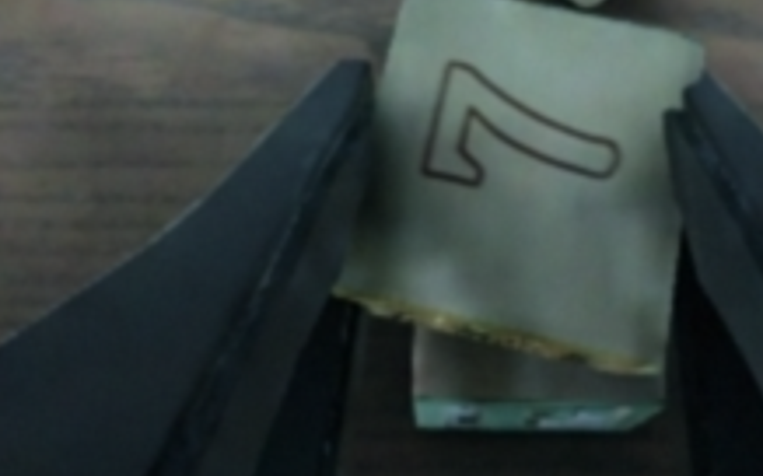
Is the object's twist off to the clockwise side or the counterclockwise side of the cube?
clockwise
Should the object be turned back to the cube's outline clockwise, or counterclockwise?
counterclockwise
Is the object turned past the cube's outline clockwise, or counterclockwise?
clockwise
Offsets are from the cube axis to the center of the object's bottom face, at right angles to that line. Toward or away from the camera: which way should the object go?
Toward the camera
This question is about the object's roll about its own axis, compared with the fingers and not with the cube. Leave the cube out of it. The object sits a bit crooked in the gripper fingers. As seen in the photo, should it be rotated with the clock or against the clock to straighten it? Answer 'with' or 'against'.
against
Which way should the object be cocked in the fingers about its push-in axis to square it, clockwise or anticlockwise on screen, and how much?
anticlockwise, 11°
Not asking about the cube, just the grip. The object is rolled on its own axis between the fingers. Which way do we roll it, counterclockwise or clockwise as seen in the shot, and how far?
Counterclockwise, 11°
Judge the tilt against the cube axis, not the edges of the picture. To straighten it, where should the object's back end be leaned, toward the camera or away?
It should be leaned away from the camera.
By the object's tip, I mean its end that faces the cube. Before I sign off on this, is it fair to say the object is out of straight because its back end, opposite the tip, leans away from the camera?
No
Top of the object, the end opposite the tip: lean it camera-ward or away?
Away
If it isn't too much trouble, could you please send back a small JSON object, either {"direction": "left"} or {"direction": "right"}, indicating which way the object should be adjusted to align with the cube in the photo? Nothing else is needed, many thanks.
{"direction": "right"}
